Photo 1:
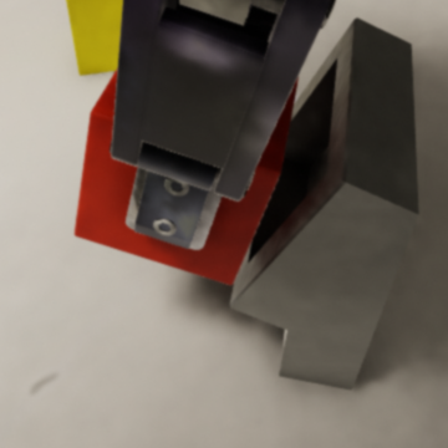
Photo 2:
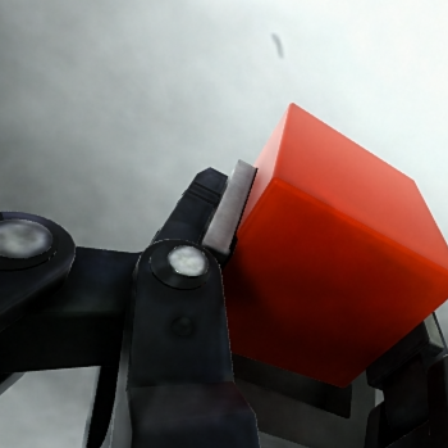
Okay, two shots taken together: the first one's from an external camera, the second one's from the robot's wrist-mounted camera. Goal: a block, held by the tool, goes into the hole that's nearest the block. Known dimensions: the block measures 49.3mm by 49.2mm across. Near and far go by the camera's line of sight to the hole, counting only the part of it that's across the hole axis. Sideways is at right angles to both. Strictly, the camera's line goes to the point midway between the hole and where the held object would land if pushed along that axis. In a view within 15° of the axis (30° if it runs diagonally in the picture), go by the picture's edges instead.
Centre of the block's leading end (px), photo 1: (267, 174)
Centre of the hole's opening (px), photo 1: (292, 160)
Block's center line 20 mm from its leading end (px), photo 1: (204, 154)
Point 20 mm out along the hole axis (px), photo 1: (235, 134)
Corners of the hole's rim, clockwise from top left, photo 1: (337, 57), (326, 173), (247, 264), (269, 150)
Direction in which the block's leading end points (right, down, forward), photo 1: [0.95, 0.31, 0.02]
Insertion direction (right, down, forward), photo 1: [0.90, 0.40, 0.16]
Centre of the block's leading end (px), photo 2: (276, 294)
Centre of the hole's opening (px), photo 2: (295, 316)
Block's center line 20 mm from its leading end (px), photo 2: (309, 253)
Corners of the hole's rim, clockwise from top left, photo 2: (251, 233), (359, 287), (349, 420), (192, 361)
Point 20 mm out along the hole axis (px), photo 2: (324, 287)
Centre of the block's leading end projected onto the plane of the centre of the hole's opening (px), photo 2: (267, 304)
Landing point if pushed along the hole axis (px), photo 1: (289, 184)
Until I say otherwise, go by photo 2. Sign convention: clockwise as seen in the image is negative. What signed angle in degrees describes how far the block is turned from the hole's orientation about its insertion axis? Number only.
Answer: 5
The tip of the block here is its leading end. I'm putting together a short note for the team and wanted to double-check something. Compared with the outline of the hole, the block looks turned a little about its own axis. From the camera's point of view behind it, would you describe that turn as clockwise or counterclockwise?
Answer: Counterclockwise
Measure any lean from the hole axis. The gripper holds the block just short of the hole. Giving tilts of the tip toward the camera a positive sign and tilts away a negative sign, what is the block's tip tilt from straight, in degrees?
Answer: +10°
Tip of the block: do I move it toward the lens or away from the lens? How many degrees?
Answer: Away from the lens, 10°
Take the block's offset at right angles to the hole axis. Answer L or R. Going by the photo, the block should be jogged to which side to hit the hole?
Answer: R
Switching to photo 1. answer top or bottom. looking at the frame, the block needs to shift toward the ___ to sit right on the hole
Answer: top
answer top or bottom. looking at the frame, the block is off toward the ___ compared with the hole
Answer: bottom
